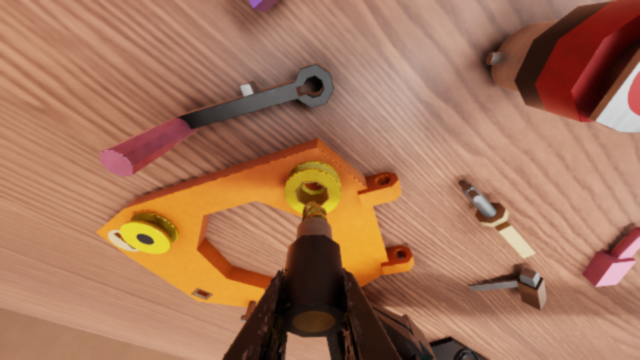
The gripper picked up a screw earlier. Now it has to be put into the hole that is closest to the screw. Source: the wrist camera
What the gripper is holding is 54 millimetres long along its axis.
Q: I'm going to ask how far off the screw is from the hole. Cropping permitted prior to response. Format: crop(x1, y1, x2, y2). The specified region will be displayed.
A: crop(230, 130, 400, 300)
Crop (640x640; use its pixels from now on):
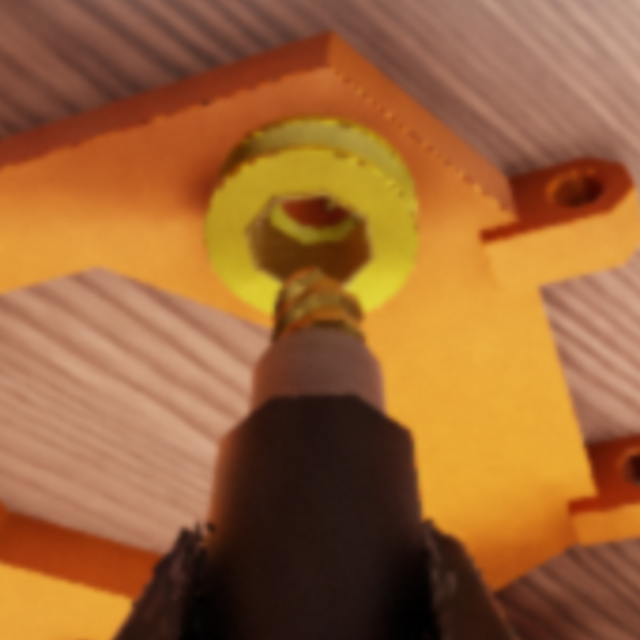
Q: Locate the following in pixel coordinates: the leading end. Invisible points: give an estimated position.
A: (318, 297)
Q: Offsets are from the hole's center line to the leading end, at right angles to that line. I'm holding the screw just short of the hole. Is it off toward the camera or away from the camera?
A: It's off toward the camera.
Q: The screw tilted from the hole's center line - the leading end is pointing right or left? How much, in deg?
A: 3° left
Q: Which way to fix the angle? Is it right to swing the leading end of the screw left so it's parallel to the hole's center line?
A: no
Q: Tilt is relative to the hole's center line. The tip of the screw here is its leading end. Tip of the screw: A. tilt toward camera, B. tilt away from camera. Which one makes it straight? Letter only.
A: A
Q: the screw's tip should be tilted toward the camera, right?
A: yes
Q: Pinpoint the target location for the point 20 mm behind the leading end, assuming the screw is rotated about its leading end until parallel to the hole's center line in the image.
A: (308, 410)
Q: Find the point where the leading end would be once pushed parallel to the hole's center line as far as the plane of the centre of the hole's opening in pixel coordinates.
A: (324, 234)
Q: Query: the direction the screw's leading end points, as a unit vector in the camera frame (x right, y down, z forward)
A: [-0.02, -0.52, 0.85]
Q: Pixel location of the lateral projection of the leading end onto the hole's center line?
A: (303, 308)
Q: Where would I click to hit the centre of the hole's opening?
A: (310, 245)
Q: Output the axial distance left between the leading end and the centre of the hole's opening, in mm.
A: 14.5
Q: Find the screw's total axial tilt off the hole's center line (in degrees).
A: 4
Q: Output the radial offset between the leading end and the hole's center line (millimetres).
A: 3.1
